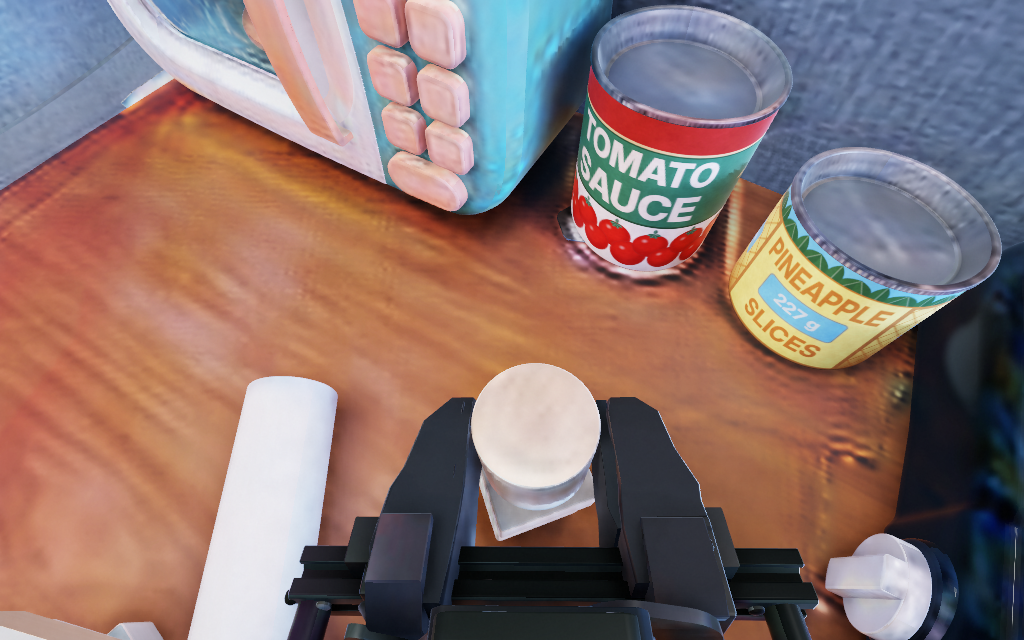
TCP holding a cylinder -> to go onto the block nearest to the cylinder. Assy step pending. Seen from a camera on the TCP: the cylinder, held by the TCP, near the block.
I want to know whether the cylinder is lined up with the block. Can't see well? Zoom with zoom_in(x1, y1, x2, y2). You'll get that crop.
zoom_in(400, 330, 650, 580)
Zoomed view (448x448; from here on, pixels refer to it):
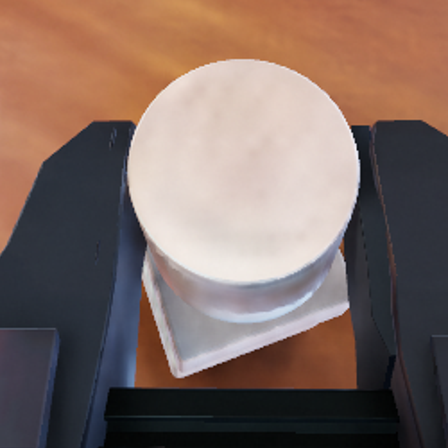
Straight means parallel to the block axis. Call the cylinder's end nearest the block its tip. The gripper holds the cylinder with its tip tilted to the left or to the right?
The tip is tilted to the right.
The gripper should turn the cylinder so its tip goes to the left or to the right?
So the tip goes to the left.
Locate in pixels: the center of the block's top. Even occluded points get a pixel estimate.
[240, 242]
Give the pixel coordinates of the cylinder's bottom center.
[243, 223]
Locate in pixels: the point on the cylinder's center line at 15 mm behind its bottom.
[242, 195]
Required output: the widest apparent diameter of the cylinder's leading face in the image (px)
192
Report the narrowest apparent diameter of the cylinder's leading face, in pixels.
189
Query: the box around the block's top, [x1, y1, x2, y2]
[124, 134, 362, 366]
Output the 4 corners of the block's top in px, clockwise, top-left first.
[124, 190], [292, 134], [362, 297], [180, 366]
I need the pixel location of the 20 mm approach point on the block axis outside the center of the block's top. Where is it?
[248, 209]
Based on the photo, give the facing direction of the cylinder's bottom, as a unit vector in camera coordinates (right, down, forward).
[0.04, 0.50, 0.87]
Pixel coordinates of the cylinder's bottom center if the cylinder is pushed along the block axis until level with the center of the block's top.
[238, 240]
